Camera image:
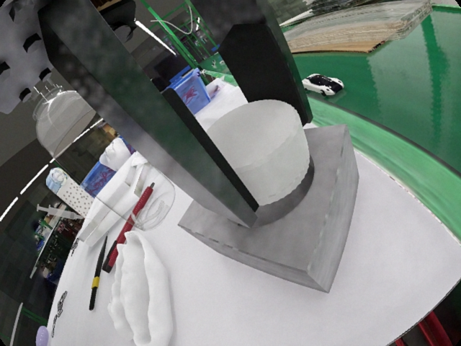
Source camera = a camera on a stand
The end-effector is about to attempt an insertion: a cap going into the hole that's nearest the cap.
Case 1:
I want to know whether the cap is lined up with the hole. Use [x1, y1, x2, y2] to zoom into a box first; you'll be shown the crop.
[170, 80, 340, 250]
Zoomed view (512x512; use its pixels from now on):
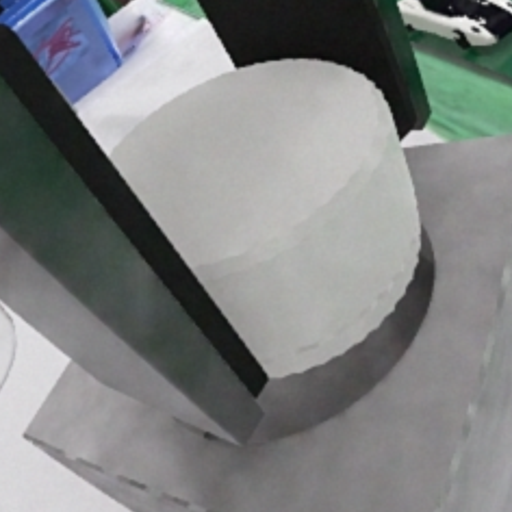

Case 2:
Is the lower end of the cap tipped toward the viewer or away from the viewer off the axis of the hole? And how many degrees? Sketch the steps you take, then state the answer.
If it were straight, the cap would be seen about 55° from end-on
It's seen about 47° from end-on
Its upper end leans 55 - 47 = 8° toward the viewer, so its lower end points away from the viewer
So: 8° away

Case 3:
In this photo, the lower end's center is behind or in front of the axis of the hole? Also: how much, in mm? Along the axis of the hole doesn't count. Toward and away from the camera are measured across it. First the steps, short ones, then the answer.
Lower end at (277, 255), hole at (282, 301)
Gap along the axis ≈ 5.4 mm
Pushed straight in, it lands at (295, 282)
Its miss has a component of 8.2 px away from the viewer
Scale that way ≈ 4.62 px/mm
Offset = 8.2 / 4.62 = 1.8 mm
So: 1.8 mm behind

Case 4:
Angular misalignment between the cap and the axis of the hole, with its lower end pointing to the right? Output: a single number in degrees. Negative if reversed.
-6

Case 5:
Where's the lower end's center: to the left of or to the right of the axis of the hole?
right

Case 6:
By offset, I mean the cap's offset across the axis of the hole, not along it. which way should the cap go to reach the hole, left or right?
left
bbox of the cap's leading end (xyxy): [149, 159, 421, 382]
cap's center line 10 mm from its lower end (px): (248, 201)
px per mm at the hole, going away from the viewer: 4.7
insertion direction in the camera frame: [0.56, 0.64, 0.52]
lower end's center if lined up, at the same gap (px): (263, 275)
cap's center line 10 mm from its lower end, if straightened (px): (237, 201)
